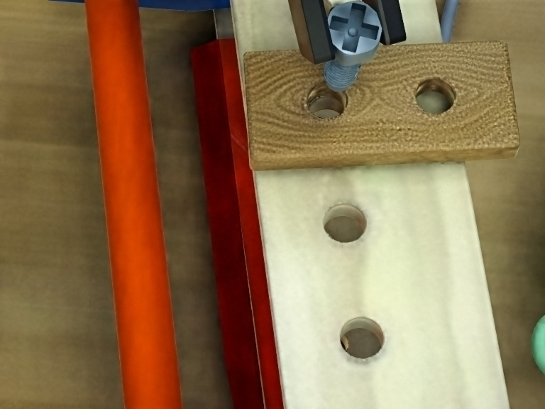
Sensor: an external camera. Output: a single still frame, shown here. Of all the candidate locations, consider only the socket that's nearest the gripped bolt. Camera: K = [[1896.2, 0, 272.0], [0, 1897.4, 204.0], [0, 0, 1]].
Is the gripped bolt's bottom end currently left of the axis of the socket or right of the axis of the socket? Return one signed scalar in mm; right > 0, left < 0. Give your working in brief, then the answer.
Leading end at x=338, y=80, socket at x=326, y=99
Gap along the axis ≈ 4.6 mm
Pushed straight in, it lands at x=337, y=87
Its miss has a component of 9.3 px right
Scale that way ≈ 3.01 px/mm
Offset = 9.3 / 3.01 = 3.1 mm
Answer: 3.1
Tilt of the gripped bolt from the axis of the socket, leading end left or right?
left
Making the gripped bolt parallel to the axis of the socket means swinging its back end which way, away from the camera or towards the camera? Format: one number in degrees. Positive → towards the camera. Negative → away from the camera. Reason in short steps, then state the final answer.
If it were straight, the gripped bolt would be seen about 28° from end-on
It's seen about 19° from end-on
Its back end leans 28 - 19 = 9° towards the camera, so its leading end points away from the camera
Answer: -9
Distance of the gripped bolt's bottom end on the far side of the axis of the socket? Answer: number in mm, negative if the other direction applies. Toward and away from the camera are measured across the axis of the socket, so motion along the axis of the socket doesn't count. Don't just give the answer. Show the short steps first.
Leading end at x=338, y=80, socket at x=326, y=99
Gap along the axis ≈ 4.6 mm
Pushed straight in, it lands at x=337, y=87
Its miss has a component of 14.0 px away from the camera
Scale that way ≈ 2.67 px/mm
Offset = 14.0 / 2.67 = 5.2 mm
Answer: 5.2
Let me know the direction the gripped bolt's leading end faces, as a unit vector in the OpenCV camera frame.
[-0.06, 0.24, 0.97]
